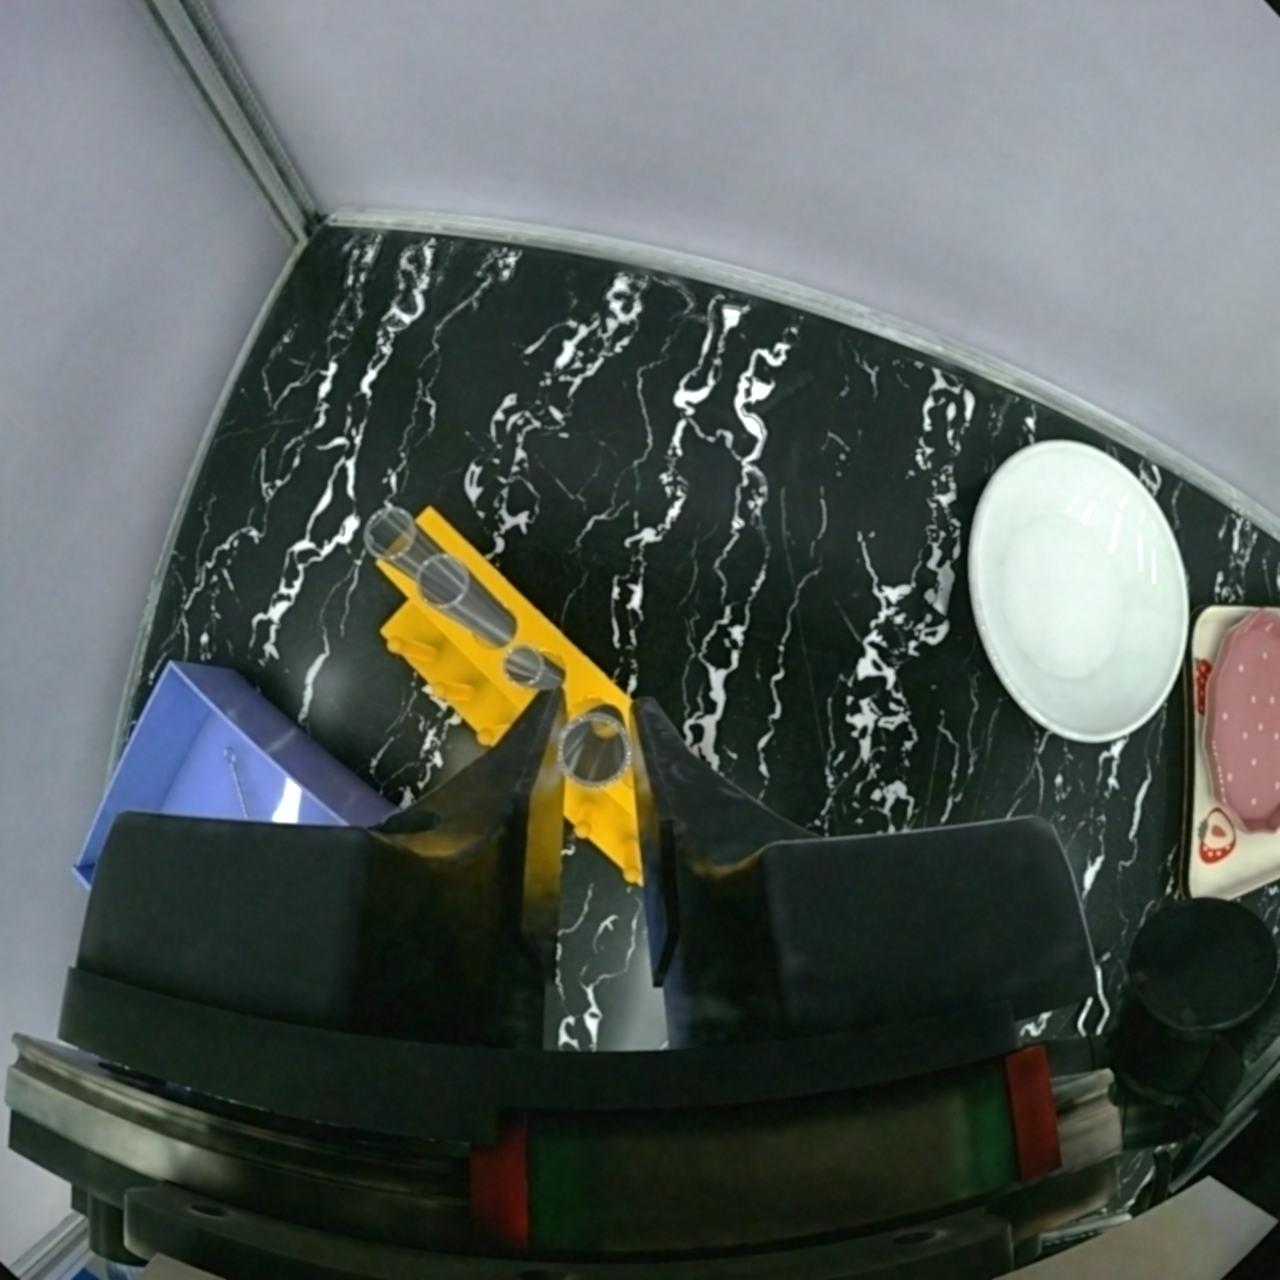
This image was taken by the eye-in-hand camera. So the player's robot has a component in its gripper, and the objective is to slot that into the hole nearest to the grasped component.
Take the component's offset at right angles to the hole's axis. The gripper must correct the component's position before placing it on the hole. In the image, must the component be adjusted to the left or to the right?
To the left
